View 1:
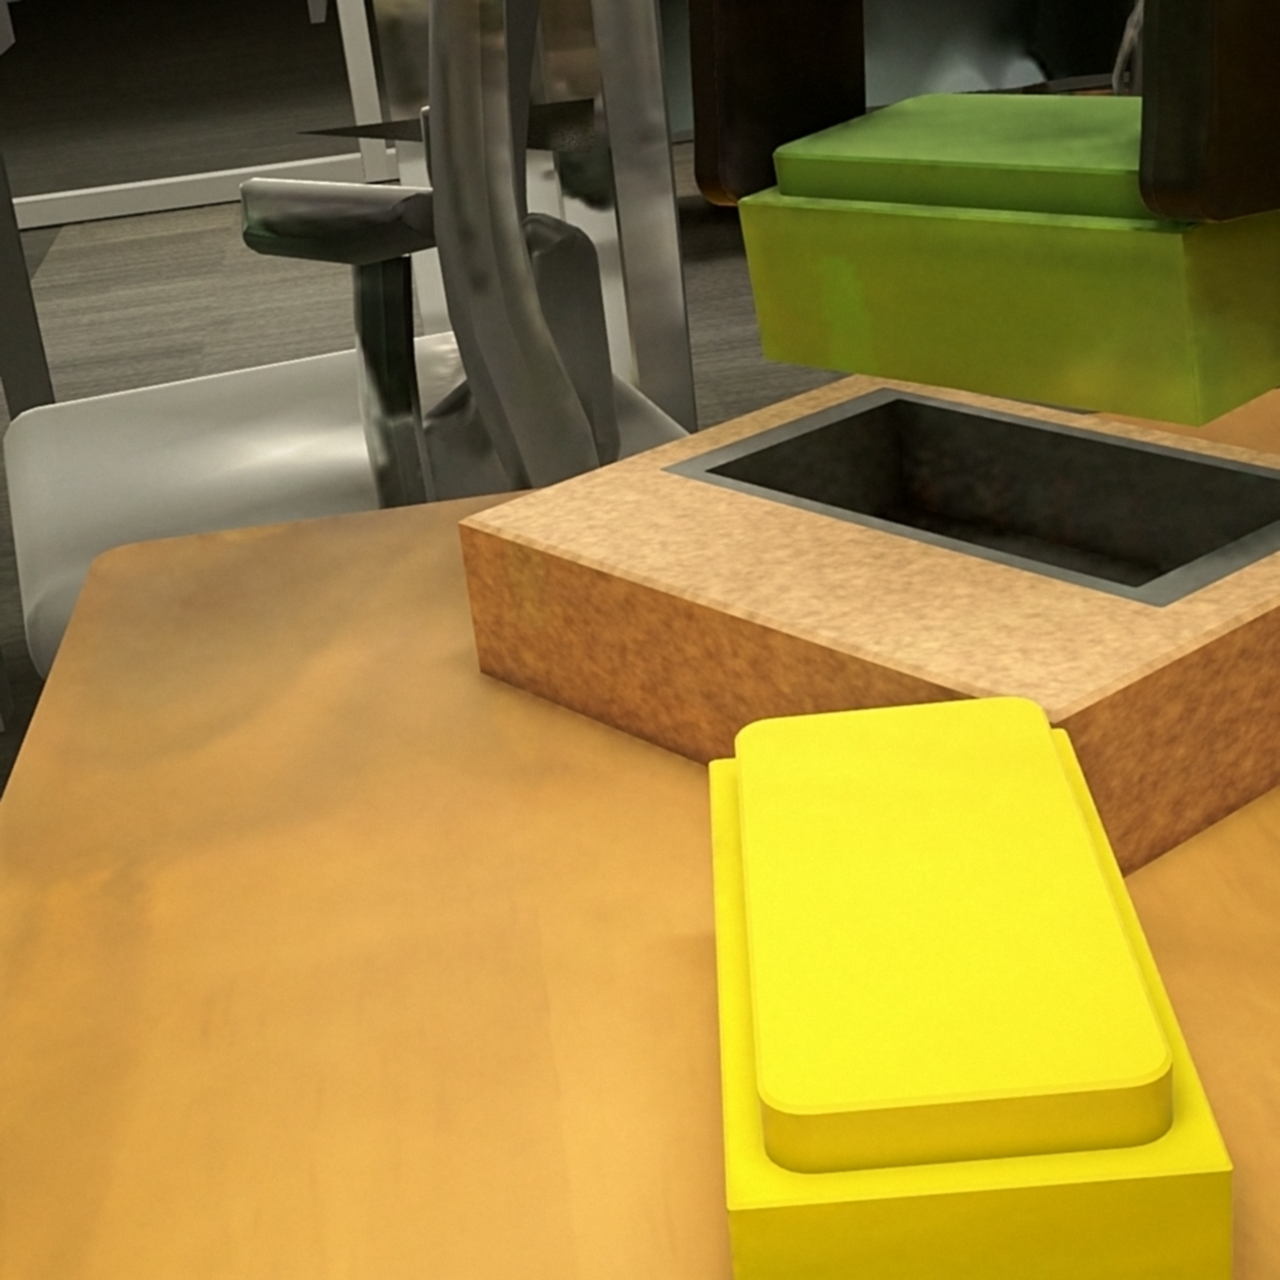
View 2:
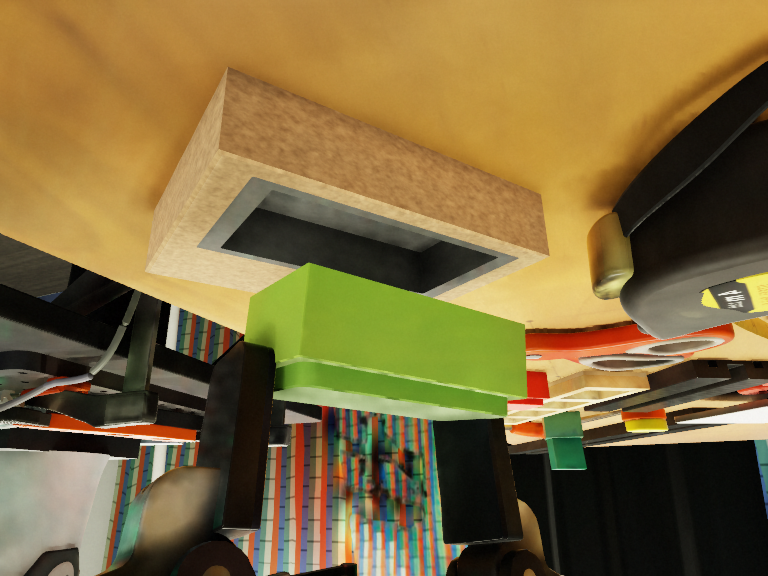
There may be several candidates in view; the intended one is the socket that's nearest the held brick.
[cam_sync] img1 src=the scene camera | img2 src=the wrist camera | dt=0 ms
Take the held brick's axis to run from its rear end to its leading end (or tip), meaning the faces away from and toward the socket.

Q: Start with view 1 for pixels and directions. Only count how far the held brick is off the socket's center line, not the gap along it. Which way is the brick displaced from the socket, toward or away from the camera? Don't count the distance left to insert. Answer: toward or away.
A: toward
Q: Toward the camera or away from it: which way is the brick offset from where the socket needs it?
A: Toward
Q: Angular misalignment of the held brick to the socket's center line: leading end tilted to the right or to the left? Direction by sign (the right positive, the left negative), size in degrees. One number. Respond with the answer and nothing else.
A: +4.7
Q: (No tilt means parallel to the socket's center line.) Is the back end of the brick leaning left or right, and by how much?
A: Left, 4.7°
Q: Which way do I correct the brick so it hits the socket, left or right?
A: left
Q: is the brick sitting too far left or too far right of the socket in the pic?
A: too far right
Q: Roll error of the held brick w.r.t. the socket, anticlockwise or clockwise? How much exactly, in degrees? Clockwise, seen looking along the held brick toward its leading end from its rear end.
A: Clockwise, 0.9°
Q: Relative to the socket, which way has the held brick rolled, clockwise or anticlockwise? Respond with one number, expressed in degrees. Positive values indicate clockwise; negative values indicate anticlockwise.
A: +0.9
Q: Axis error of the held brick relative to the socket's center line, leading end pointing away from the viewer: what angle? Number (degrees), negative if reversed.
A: +1.0
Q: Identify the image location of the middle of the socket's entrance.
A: (1001, 481)
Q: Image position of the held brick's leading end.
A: (1059, 344)
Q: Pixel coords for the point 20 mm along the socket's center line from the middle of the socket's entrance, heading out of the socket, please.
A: (993, 310)
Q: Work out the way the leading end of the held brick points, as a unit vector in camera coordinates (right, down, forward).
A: [0.19, 0.90, 0.39]
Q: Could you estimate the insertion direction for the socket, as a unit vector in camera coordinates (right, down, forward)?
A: [0.11, 0.92, 0.39]
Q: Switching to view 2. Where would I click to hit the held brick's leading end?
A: (391, 310)
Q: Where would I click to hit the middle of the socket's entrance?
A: (363, 252)
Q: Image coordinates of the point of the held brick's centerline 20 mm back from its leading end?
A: (387, 389)
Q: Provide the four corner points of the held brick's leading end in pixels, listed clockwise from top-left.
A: (250, 296), (307, 260), (525, 324), (446, 343)
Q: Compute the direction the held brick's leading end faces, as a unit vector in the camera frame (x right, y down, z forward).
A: [0.06, -0.94, 0.33]
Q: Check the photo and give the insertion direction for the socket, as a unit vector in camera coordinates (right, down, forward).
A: [-0.02, -0.93, 0.36]
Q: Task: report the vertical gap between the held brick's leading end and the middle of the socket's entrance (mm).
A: 16.1 mm
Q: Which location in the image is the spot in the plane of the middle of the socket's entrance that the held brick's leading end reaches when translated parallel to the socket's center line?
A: (390, 253)
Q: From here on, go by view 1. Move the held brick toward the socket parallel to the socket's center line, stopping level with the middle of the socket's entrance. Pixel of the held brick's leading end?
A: (1064, 482)
